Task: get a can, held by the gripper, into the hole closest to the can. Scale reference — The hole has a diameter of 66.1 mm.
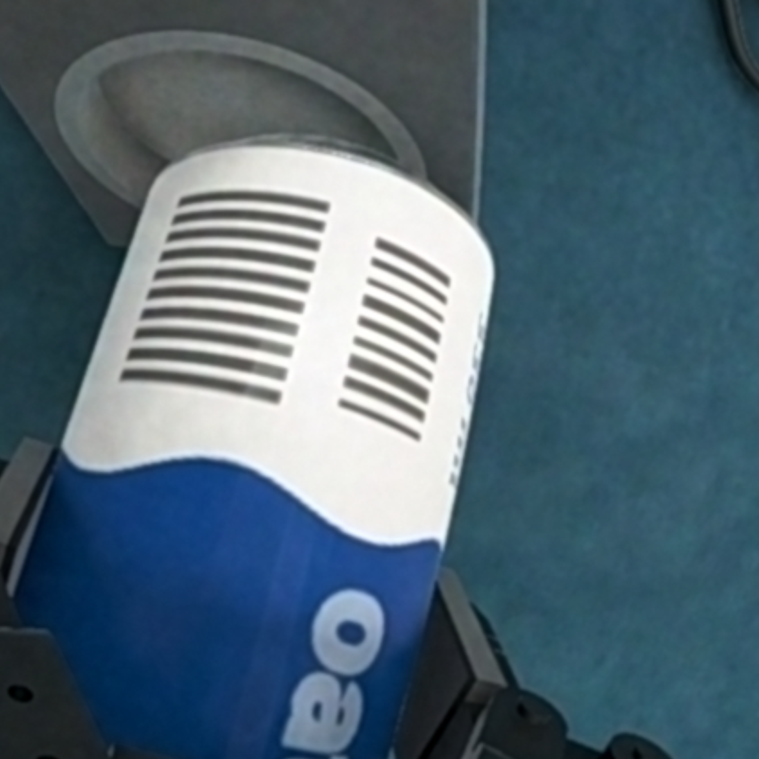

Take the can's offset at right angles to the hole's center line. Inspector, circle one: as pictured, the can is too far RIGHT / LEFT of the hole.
Right
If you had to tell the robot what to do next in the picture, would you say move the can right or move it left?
I'd say move it left.
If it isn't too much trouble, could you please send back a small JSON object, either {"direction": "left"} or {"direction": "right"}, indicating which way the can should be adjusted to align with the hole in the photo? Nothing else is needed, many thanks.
{"direction": "left"}
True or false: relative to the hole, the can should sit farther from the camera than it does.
True
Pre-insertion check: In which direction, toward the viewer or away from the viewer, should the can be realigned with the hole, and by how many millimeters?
Away from the viewer, 4.1 mm
